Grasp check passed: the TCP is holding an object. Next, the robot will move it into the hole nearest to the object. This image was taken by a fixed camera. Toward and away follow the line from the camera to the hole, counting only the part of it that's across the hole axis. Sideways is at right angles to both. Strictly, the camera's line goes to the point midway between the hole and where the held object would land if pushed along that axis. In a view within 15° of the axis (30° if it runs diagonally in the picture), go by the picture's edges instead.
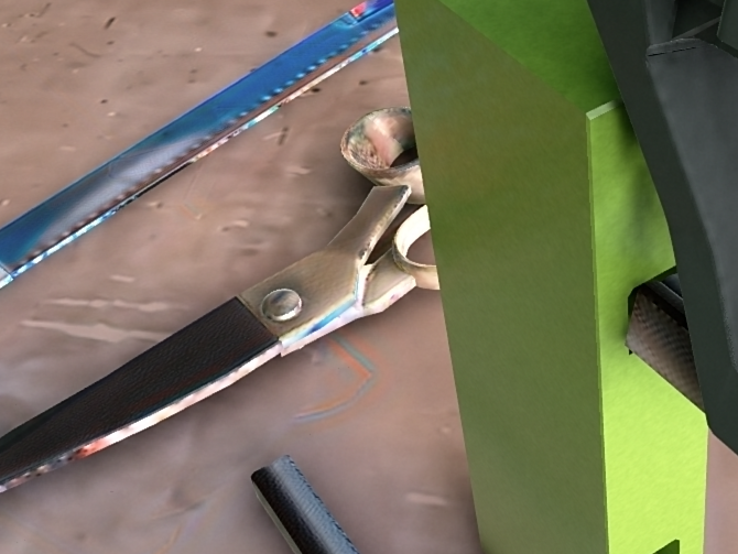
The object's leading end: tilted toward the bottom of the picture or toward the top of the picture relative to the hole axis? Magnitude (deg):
1° down

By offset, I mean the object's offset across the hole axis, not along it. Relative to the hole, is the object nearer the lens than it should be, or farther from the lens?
Nearer

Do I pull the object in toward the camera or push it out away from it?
Push it out away from the camera, 2.3 mm.

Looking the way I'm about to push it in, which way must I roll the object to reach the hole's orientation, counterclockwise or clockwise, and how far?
Counterclockwise, 16°.
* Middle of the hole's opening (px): (656, 308)
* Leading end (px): (654, 308)
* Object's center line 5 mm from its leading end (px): (675, 325)
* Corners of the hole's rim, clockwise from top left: (627, 291), (685, 259), (684, 323), (628, 355)
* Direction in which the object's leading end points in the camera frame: [-0.53, -0.50, 0.68]
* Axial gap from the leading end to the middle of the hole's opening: 1.2 mm
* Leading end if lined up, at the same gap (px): (661, 312)
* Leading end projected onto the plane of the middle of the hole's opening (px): (649, 304)
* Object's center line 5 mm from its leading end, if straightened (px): (674, 326)
